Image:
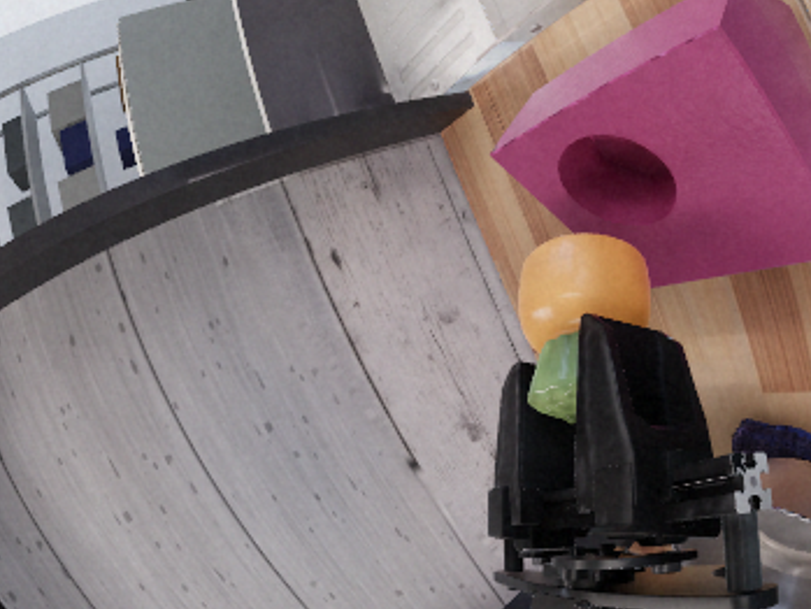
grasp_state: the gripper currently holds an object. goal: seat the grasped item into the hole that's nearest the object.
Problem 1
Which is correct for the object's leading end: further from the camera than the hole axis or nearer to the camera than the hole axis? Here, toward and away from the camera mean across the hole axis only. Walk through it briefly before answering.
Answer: Leading end at [583, 269], hole at [615, 183]
Gap along the axis ≈ 28.4 mm
Pushed straight in, it lands at [613, 202]
Its miss has a component of 18.3 px further from the camera
Scale that way ≈ 2.0 px/mm
Offset = 18.3 / 2.0 = 9.2 mm
So: further

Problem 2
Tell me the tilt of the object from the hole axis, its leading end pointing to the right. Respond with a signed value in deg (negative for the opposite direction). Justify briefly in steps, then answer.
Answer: Leading end at [583, 269]
10 mm back along its center line: [584, 299]
If it were straight, that would be at [572, 297]
The difference has a component of 12.2 px to the right
At about 3.47 px/mm, that's 12.2 / 3.47 = 3.5 mm
Its rear end leans asin(3.5 / 10) = 20° that way, so its leading end points to the left
So: -20

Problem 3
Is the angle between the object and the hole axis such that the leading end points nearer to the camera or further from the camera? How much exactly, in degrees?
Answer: further, 5°

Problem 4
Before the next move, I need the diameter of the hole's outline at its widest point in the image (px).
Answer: 124 px

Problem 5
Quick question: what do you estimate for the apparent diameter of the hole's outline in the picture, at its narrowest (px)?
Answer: 83 px
